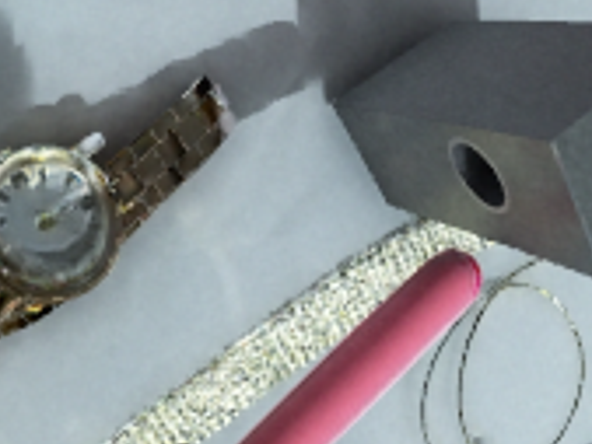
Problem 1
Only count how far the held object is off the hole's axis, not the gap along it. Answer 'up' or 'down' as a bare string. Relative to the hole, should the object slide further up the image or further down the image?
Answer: up
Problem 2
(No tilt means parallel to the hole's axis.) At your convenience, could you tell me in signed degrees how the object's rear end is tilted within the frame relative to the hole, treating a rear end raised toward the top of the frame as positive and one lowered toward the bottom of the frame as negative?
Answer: -4°
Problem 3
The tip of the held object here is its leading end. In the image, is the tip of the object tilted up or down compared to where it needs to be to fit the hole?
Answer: up
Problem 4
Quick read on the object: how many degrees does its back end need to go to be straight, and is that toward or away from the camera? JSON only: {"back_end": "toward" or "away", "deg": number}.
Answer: {"back_end": "away", "deg": 8}
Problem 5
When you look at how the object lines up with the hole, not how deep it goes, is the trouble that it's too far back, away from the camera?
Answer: Yes
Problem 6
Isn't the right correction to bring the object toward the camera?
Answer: Yes
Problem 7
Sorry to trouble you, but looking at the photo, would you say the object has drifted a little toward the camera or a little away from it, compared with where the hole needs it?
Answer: away
